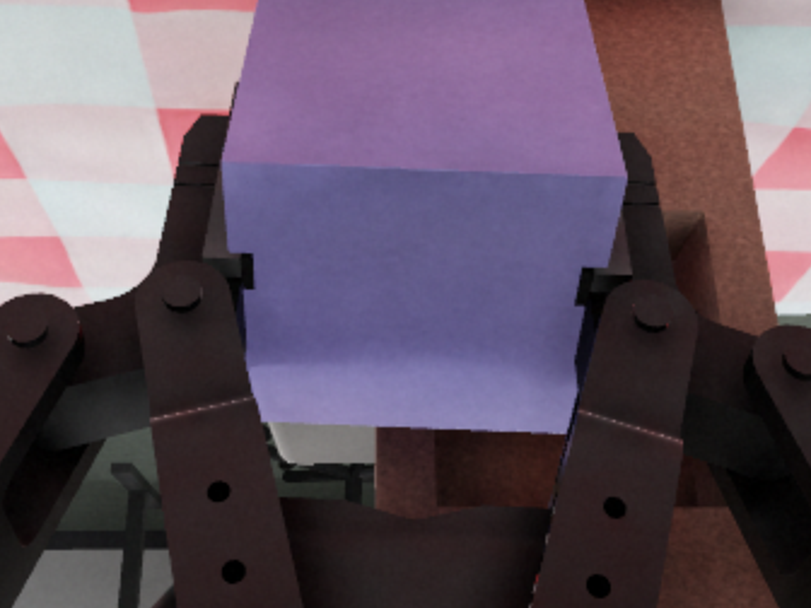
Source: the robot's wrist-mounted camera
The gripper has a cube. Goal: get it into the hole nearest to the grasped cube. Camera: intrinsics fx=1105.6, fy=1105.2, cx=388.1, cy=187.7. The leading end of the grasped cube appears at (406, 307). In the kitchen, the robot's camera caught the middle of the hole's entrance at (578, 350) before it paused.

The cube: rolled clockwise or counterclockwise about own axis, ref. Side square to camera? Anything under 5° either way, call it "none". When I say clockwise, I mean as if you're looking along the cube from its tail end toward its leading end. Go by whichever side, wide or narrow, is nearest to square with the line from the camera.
none
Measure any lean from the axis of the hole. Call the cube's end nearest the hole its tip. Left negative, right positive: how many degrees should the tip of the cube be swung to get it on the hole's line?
-5.5°
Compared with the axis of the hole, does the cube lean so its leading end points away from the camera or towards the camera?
towards
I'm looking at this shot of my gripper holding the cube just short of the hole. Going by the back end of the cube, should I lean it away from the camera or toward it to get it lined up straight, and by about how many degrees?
Toward the camera, 23.4°
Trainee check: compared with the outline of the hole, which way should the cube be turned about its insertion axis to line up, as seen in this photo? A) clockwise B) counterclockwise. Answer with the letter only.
B
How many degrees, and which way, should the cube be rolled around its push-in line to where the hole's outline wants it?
1.9° counterclockwise.
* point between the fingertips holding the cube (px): (415, 150)
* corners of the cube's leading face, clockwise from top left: (273, 202), (538, 212), (569, 437), (240, 425)
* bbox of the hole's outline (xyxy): [428, 210, 749, 509]
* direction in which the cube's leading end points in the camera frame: [-0.04, 0.78, 0.63]
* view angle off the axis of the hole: 21.2°
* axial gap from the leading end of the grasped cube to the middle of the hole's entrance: 14.6 mm
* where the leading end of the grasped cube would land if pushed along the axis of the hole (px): (404, 335)
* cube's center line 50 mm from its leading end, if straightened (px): (415, 171)
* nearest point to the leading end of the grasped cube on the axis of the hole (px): (593, 322)
